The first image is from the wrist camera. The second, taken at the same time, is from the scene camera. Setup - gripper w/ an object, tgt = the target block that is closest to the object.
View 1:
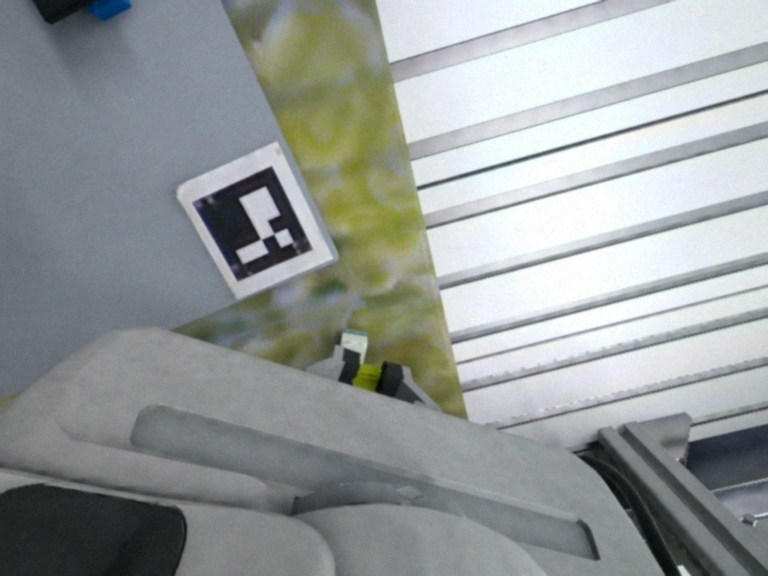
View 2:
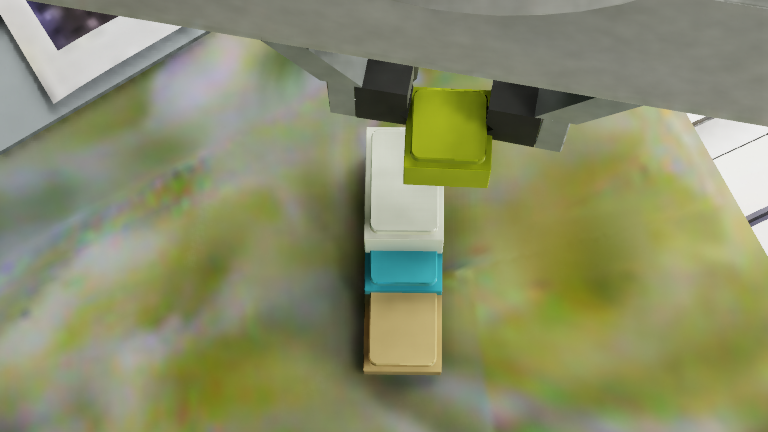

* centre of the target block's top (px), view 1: x=350, y=360
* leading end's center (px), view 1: x=363, y=376
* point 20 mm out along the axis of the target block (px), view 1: x=349, y=378
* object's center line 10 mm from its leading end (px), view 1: x=363, y=386
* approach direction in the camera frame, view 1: [-0.04, -0.33, 0.94]
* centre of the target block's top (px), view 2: x=404, y=179
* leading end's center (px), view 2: x=446, y=147
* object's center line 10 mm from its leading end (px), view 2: x=449, y=127
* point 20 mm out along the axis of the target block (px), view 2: x=404, y=144
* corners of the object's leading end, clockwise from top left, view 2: x=406, y=106, x=490, y=109, x=487, y=188, x=403, y=184
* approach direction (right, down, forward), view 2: [0.01, 0.30, 0.95]
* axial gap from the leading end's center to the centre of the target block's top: 16.4 mm
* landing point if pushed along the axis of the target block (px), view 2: x=444, y=176
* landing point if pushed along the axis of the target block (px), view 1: x=363, y=361

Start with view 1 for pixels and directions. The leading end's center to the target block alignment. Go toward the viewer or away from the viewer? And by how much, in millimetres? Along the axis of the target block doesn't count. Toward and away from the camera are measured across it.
toward, 0.1 mm

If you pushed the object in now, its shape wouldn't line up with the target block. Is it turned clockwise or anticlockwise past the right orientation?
It's turned clockwise past it.

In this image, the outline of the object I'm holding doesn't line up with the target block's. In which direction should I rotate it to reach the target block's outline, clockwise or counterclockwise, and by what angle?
Counterclockwise, 2°.

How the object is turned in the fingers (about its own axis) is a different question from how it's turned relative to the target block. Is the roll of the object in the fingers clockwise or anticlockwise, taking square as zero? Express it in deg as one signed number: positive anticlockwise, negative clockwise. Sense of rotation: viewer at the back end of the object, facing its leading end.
8

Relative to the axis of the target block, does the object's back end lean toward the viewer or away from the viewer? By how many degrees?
0°
